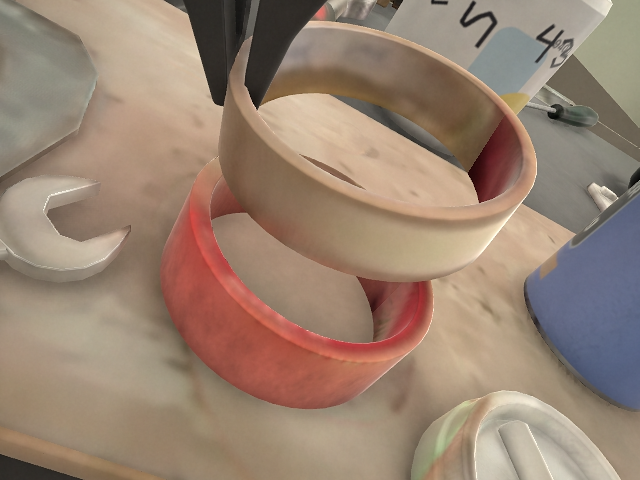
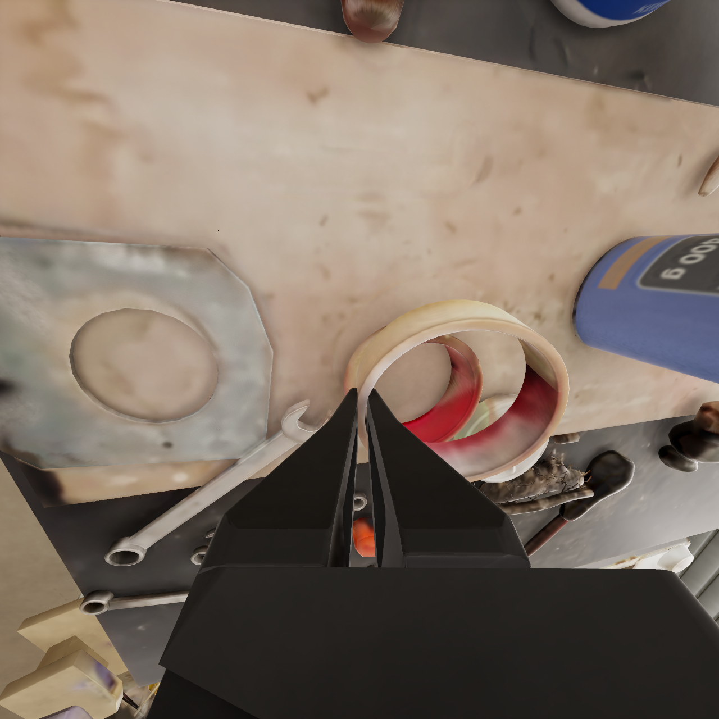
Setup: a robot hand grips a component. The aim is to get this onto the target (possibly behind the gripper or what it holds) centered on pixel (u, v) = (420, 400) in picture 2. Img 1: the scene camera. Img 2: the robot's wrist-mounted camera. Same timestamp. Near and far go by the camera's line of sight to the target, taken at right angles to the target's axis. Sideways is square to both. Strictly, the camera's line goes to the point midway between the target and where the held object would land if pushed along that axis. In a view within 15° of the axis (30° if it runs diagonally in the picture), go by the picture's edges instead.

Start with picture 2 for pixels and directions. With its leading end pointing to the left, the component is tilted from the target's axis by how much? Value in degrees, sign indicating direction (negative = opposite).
-14

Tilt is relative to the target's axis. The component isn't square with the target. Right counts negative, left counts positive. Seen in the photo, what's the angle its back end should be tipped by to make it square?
-14°

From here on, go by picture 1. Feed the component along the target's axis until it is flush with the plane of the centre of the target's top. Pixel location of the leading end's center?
(334, 205)

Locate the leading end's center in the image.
(361, 168)

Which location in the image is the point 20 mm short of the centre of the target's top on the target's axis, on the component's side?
(360, 190)

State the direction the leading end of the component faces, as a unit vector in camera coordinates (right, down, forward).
[-0.26, 0.65, 0.71]

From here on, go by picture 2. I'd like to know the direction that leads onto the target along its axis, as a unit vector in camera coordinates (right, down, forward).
[-0.22, -0.38, 0.90]

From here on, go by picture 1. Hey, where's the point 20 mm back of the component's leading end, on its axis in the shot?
(385, 111)

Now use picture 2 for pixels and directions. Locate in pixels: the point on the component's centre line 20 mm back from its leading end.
(456, 412)

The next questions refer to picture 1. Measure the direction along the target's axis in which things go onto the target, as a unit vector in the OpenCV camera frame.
[-0.48, 0.64, 0.60]

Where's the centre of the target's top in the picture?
(323, 239)

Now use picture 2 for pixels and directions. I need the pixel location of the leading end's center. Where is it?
(443, 385)

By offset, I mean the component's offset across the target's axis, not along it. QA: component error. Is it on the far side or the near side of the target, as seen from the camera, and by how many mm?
Near side, 11.6 mm

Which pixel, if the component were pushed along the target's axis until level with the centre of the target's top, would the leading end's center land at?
(428, 371)

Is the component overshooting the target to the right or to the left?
right

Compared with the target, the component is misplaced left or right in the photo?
Right

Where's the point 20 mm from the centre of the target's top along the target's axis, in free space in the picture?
(437, 421)

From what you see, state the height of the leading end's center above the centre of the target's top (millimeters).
16.2 mm

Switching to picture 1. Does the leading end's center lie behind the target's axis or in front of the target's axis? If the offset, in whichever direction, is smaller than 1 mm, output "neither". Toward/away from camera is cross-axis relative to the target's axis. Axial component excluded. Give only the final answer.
Behind

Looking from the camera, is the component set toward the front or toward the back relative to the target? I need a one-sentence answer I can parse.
It is set toward the back.
